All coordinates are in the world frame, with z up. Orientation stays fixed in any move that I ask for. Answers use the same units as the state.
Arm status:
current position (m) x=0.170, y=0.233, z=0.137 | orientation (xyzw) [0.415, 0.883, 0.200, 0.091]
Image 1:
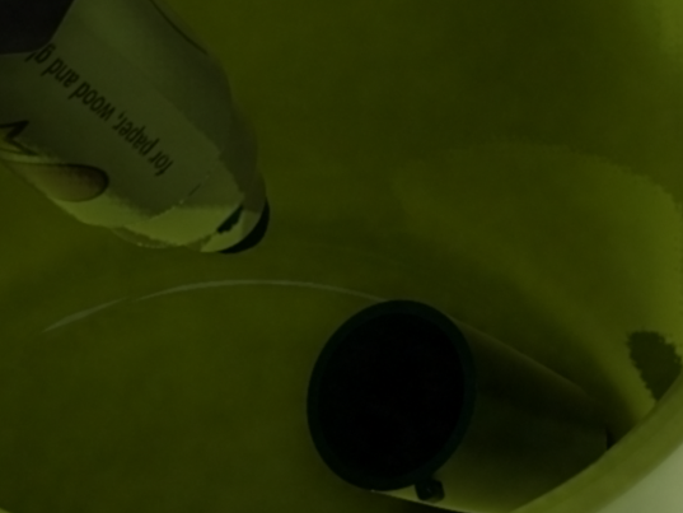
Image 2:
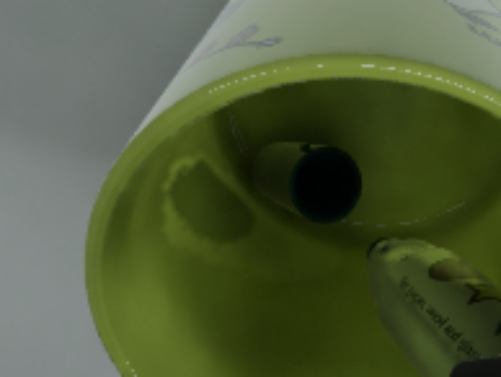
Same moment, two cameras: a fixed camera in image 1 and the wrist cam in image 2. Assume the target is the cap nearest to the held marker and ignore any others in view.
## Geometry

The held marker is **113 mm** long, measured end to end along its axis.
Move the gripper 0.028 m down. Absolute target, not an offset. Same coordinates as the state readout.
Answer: x=0.170, y=0.233, z=0.109
